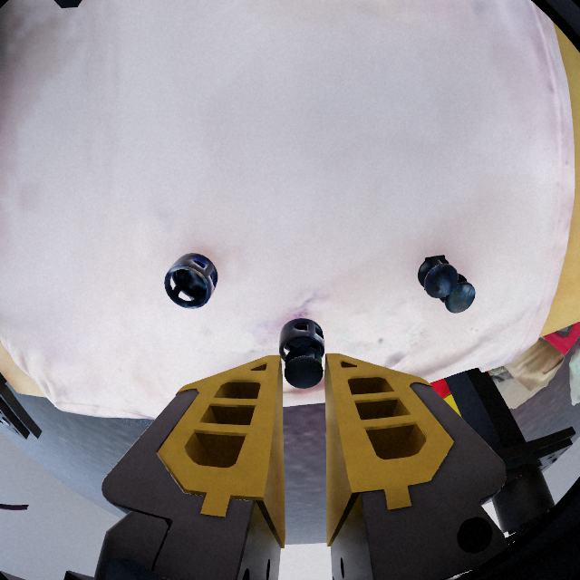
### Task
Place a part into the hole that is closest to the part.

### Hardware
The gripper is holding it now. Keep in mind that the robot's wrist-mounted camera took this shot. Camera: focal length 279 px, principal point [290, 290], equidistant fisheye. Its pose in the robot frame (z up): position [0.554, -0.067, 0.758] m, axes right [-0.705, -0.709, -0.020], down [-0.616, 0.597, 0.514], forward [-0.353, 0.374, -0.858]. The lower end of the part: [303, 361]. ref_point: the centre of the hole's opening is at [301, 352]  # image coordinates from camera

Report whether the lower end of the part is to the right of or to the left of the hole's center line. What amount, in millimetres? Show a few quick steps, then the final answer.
Leading end at [303, 361], hole at [301, 352]
Gap along the axis ≈ 1.9 mm
Pushed straight in, it lands at [303, 357]
Its miss has a component of 1.2 px right
Scale that way ≈ 2.82 px/mm
Offset = 1.2 / 2.82 = 0.4 mm
So: Right, 0.4 mm
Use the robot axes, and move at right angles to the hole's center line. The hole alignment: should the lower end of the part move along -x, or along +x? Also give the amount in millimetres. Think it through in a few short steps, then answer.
Move right ≈ -0.4 mm, along [-0.67, -0.74, 0.00]
Move to the far side ≈ -2.6 mm, along [-0.74, 0.67, 0.00]
x: -0.4 × -0.67 + -2.6 × -0.74 = 2.2 mm
So: +x, 2.2 mm
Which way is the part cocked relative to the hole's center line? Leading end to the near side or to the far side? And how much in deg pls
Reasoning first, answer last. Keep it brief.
If it were straight, the part would be seen about 46° from end-on
It's seen about 34° from end-on
Its rear end leans 46 - 34 = 12° to the near side, so its leading end points to the far side
So: Far side, 12°
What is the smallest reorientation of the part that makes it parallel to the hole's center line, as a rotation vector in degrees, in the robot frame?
[-8, -8, 0]
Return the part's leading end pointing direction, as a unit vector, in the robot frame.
[-0.14, 0.14, -0.98]
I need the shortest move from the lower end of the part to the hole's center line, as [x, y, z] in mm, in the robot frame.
[2.2, -1.4, 0.0]
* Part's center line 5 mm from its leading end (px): [303, 369]
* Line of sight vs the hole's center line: 44°
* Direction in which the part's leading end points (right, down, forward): [0.02, -0.34, 0.94]
